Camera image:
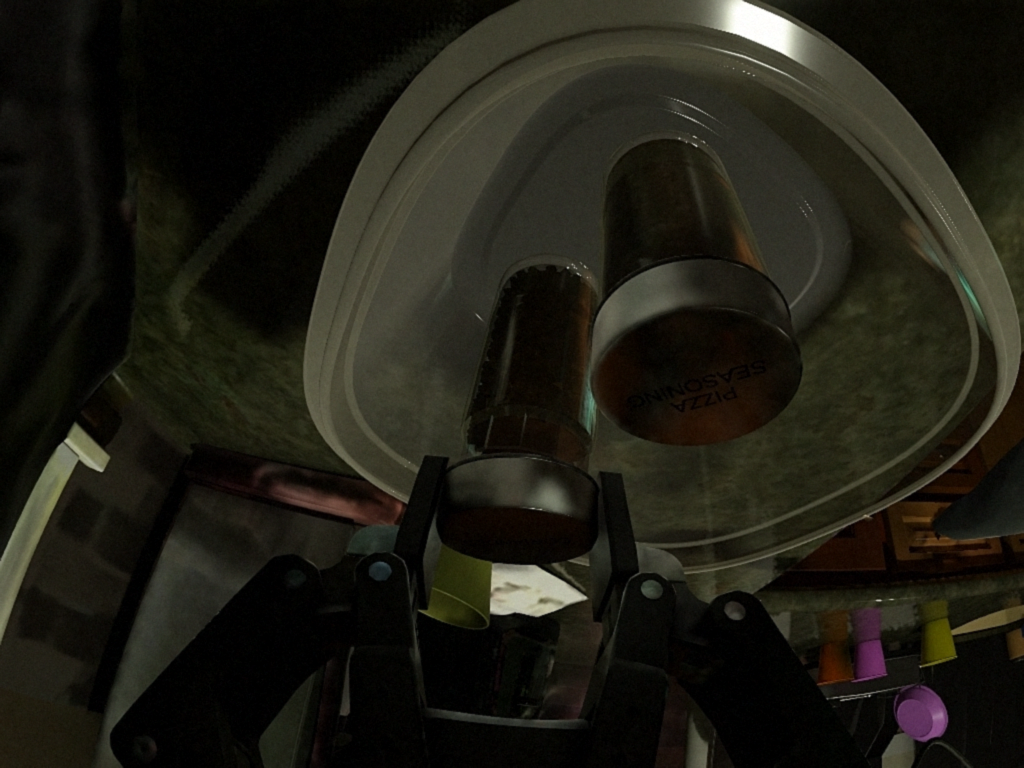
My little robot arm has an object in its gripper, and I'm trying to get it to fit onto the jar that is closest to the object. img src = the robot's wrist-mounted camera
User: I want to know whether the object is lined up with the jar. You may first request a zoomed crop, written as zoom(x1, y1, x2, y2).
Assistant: zoom(410, 320, 700, 610)
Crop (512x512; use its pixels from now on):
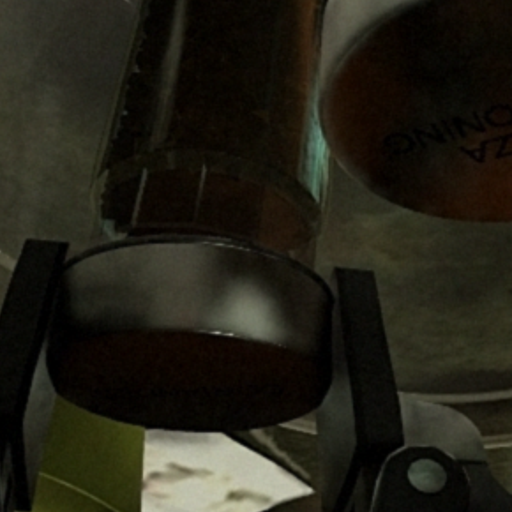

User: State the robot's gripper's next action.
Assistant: Tilt the object's back end 4.5° left, pivoting on its leading end. Shift the object 3 mm away from the camera. Then slide it straight on.
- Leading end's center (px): [191, 304]
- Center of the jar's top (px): [195, 284]
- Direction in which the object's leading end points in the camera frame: [0.08, -0.77, 0.63]
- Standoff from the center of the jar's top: 5 mm
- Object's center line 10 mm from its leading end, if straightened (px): [181, 362]
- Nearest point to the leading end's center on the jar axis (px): [190, 313]
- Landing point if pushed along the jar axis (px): [196, 275]
